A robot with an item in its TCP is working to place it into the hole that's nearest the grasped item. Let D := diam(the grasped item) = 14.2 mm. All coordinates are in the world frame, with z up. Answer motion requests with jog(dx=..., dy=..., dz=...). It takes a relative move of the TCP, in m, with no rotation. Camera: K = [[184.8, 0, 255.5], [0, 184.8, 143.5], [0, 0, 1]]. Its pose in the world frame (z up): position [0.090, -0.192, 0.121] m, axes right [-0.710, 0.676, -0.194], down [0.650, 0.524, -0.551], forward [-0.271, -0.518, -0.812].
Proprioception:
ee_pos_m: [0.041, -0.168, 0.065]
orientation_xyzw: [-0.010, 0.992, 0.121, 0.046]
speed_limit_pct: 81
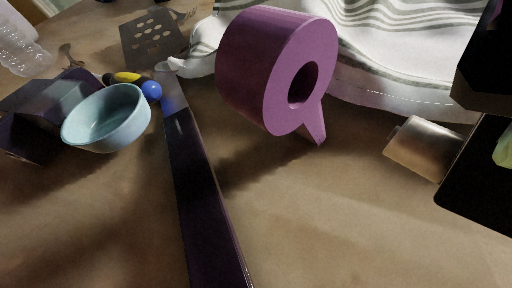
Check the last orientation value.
[-0.010, 0.992, 0.121, 0.046]
